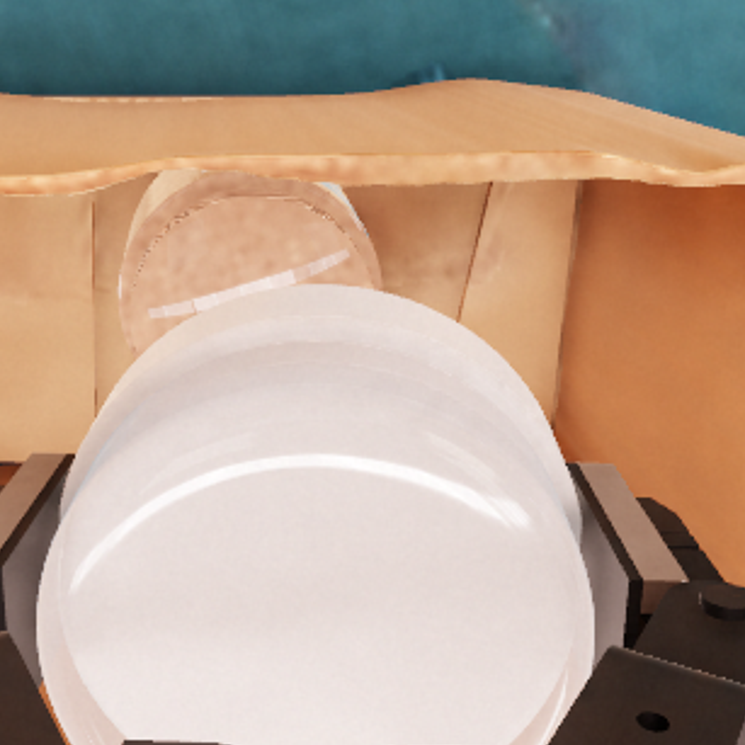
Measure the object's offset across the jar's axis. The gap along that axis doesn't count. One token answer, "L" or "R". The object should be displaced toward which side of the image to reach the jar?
L

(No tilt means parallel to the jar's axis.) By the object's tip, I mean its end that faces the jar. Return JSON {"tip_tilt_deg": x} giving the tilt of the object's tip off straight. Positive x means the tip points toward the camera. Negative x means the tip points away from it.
{"tip_tilt_deg": -3}

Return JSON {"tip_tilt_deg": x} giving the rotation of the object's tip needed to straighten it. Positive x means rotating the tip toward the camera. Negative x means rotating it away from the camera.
{"tip_tilt_deg": 3}

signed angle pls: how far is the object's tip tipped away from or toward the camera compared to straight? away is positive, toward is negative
+3°

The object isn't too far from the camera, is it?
No, it isn't.

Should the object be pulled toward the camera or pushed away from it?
pushed

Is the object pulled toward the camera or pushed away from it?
pulled

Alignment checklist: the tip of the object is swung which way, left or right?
right

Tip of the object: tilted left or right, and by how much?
Right by 8°

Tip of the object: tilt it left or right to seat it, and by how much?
Left by 8°
